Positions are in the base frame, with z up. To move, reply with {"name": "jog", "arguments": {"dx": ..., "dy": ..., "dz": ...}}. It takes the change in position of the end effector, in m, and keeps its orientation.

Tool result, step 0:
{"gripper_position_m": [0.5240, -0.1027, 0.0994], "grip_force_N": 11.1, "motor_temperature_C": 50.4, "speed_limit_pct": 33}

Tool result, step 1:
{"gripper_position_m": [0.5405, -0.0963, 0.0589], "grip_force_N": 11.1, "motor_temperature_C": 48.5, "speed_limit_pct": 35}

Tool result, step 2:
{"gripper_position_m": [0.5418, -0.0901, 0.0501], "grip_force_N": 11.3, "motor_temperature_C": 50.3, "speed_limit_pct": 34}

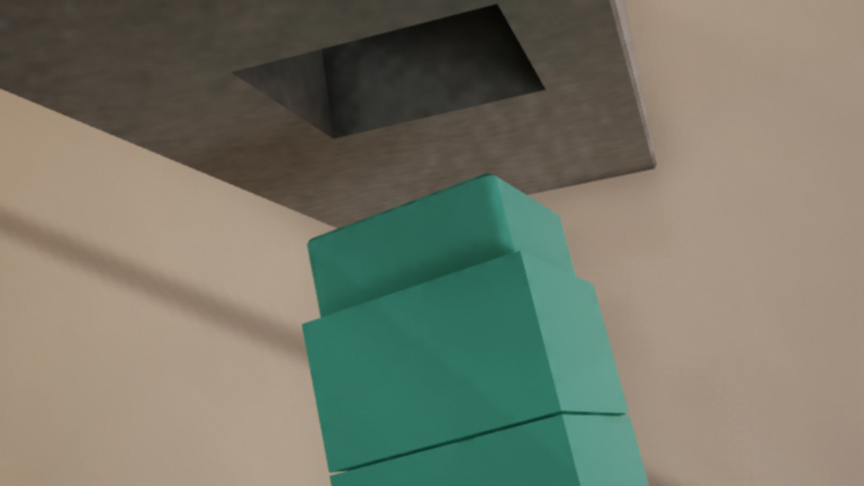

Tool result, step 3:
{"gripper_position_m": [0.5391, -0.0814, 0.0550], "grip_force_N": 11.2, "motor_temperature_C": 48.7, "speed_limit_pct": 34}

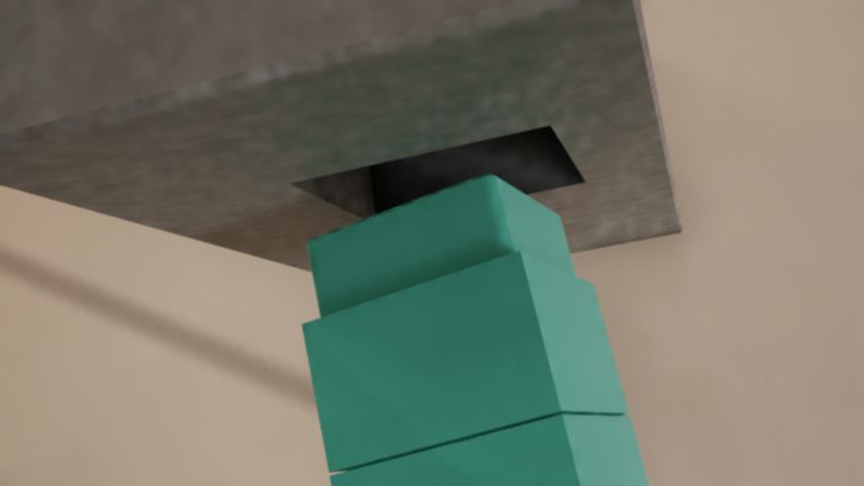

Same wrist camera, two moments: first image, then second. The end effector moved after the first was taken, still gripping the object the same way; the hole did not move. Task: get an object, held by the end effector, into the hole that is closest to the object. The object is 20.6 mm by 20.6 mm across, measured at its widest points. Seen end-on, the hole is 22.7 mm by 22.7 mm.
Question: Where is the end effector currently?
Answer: [0.5391, -0.0814, 0.0550]

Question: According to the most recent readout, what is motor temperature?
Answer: 48.7 C

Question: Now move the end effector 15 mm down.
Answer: {"name": "jog", "arguments": {"dx": 0.0000, "dy": 0.0000, "dz": -0.0150}}
